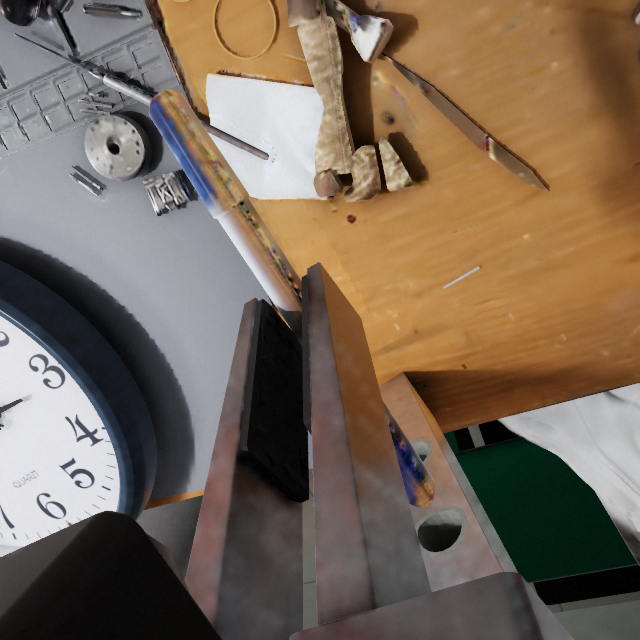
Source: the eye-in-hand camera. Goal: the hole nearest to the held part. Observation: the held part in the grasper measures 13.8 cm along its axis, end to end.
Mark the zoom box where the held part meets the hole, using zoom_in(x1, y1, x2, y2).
zoom_in(410, 410, 640, 640)
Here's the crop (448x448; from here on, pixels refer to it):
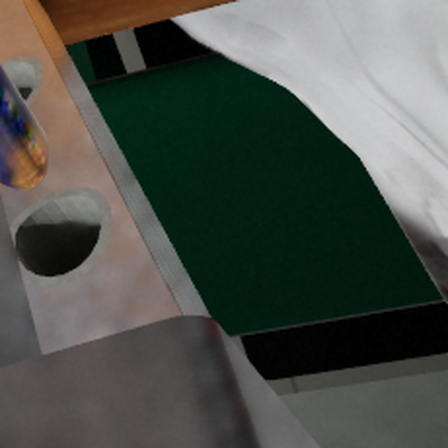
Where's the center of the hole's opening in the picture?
(56, 233)
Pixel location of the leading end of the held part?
(26, 171)
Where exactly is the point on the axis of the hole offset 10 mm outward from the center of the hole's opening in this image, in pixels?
(29, 197)
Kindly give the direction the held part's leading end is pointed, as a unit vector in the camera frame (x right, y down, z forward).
[0.52, 0.81, 0.28]
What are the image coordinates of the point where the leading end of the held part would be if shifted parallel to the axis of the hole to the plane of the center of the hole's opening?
(97, 266)
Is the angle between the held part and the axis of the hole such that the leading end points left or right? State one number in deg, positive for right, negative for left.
-3
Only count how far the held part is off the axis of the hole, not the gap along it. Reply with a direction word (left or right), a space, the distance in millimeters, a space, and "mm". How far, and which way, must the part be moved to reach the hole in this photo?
left 2 mm
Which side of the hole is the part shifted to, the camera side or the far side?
The camera side, 12 mm.
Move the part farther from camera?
Yes
